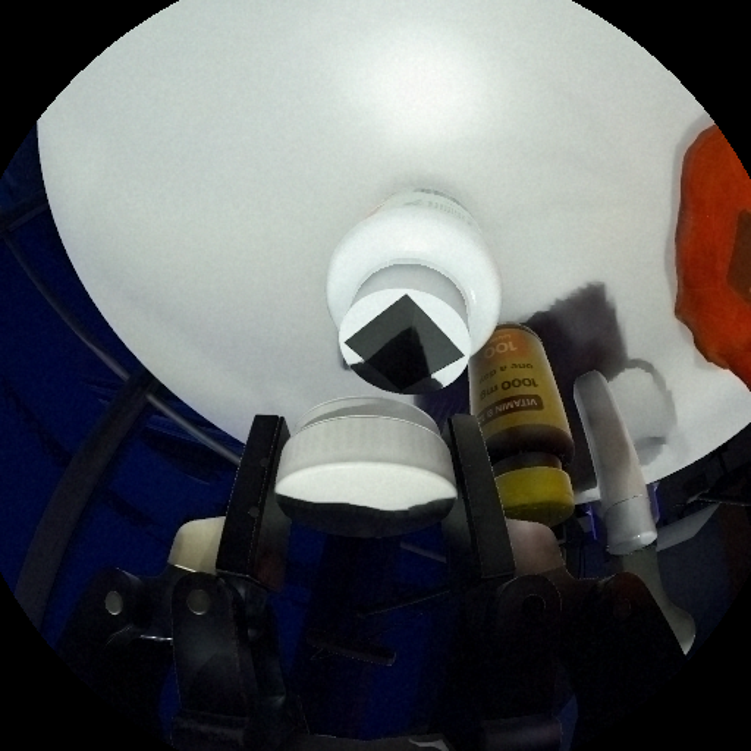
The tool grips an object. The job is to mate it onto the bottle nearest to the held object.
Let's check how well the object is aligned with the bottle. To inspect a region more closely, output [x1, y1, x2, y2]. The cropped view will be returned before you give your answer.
[180, 150, 540, 510]
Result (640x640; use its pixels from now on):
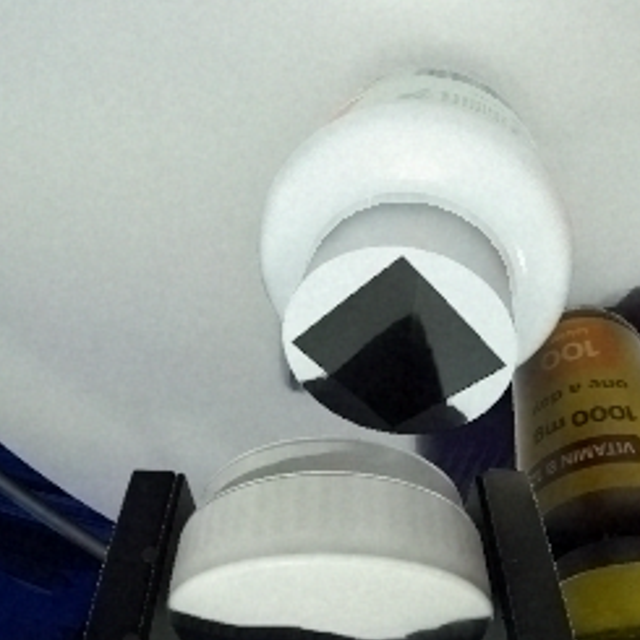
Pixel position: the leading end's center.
[331, 528]
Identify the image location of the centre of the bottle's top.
[397, 353]
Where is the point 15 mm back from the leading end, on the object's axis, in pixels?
[329, 628]
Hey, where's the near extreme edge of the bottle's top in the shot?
[422, 248]
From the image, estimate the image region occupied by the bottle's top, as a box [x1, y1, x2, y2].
[284, 247, 516, 434]
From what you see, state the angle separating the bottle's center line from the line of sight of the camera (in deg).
39°
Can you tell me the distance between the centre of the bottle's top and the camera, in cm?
7.0 cm
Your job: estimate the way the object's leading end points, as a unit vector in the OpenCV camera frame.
[-0.01, -0.66, 0.75]
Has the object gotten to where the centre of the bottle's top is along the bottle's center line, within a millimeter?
no
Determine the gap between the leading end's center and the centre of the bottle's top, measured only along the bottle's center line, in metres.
0.0177 m
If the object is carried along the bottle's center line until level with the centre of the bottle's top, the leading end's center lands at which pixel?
[354, 435]
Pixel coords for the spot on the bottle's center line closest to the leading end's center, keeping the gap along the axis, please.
[377, 452]
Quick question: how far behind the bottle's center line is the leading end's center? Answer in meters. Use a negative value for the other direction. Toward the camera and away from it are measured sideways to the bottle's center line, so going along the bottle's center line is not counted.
0.0181
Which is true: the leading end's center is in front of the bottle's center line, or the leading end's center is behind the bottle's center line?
behind
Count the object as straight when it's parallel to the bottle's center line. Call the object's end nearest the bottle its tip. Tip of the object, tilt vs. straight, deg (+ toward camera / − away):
-4°
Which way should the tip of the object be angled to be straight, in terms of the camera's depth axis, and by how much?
Toward the camera, 4°
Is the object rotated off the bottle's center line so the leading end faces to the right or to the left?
left
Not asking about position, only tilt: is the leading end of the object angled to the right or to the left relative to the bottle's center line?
left
